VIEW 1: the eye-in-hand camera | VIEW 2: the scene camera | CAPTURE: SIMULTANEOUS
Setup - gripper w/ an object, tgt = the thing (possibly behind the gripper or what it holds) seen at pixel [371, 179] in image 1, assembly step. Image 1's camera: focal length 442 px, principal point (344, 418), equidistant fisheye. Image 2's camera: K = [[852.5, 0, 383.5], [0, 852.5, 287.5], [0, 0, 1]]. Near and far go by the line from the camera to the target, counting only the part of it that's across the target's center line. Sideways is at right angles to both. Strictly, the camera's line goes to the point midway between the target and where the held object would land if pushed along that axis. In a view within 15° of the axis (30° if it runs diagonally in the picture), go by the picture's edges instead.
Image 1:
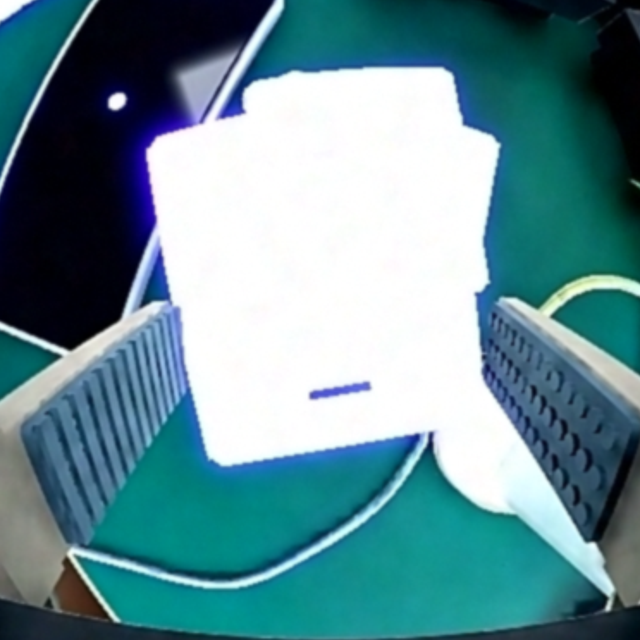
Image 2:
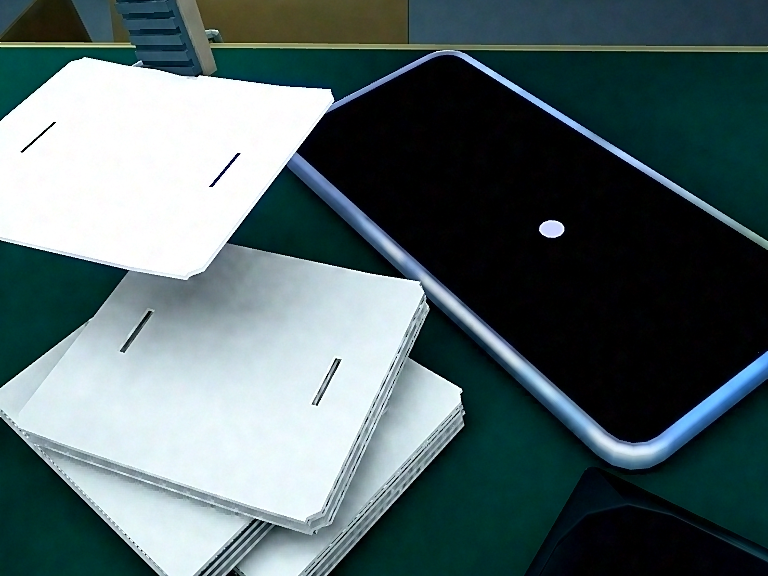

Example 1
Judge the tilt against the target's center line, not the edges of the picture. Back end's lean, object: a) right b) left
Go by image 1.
b
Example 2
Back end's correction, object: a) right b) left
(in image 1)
a
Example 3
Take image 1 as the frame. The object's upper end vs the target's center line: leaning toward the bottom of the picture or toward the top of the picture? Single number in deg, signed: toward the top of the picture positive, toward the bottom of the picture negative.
-0.7
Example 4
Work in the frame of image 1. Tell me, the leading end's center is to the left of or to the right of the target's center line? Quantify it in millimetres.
17.4 mm left
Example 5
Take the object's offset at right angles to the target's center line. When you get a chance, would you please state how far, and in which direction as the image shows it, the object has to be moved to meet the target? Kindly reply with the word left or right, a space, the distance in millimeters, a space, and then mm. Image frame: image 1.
right 17.4 mm
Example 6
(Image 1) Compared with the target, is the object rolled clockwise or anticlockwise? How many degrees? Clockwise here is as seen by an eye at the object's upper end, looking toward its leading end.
0.2° anticlockwise
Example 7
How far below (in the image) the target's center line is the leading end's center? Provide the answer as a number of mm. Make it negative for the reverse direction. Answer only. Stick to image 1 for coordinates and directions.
30.5
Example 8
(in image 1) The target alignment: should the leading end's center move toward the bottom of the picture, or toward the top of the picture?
Up
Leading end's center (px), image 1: (320, 274)
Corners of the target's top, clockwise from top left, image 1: (242, 82), (451, 67), (490, 291), (281, 323)
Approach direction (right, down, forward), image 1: [-0.12, -0.29, 0.95]
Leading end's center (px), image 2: (128, 155)
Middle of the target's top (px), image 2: (226, 352)
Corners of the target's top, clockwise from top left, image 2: (162, 226), (431, 283), (315, 527), (8, 426)
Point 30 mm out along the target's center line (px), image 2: (189, 264)
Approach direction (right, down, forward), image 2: [0.12, 0.67, 0.74]
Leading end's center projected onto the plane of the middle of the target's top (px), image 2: (176, 264)
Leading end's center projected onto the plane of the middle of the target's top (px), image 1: (312, 278)
